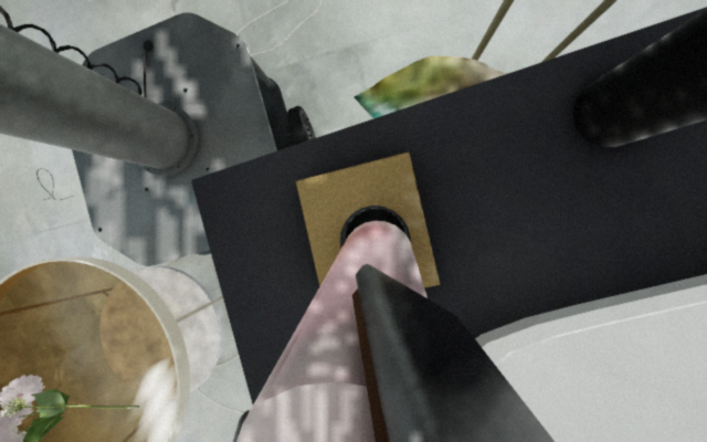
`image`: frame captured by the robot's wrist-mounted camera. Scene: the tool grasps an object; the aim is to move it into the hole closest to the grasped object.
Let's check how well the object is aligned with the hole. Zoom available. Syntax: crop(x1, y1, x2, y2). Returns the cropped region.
crop(180, 102, 520, 442)
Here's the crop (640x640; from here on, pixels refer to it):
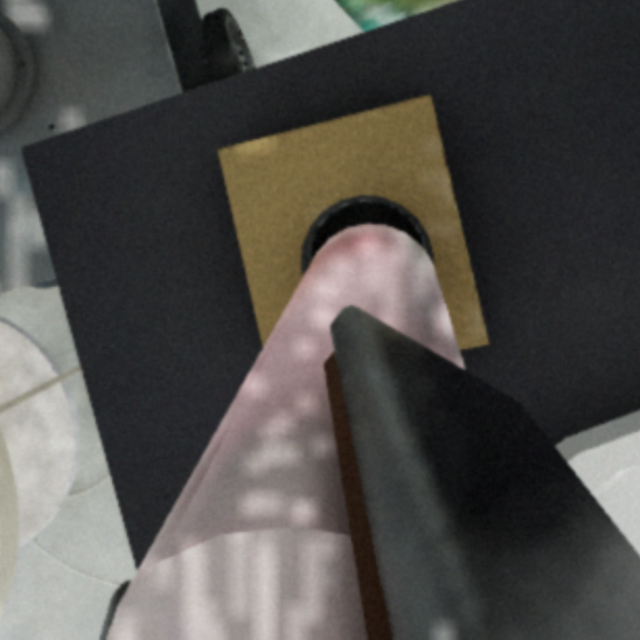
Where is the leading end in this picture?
(371, 286)
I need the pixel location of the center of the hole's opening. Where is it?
(366, 261)
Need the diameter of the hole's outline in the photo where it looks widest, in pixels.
123 px
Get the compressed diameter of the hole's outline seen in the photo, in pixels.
120 px
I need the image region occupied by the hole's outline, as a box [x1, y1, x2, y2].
[305, 200, 428, 322]
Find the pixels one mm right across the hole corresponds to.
3.0
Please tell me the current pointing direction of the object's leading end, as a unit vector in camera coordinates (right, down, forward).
[0.13, -0.20, 0.97]
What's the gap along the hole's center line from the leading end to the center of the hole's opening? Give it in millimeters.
Can't tell exactly from nearly end-on: probably 7 to 24 mm. A look from the side would help.
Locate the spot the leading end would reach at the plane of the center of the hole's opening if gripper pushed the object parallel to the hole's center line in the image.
(372, 282)
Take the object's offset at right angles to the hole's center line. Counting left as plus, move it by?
2.0 mm
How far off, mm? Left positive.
-2.0 mm
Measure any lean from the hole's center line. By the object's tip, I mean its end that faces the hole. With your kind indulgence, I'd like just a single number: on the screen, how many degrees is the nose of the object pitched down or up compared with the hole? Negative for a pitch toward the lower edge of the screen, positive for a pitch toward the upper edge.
+11°
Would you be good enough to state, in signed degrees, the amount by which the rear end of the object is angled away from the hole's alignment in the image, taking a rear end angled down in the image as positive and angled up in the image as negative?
+11°
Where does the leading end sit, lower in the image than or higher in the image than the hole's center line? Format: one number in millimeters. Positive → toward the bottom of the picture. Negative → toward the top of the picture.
+7.1
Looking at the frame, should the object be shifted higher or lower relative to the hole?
Higher
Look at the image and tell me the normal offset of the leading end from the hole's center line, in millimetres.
7.4 mm
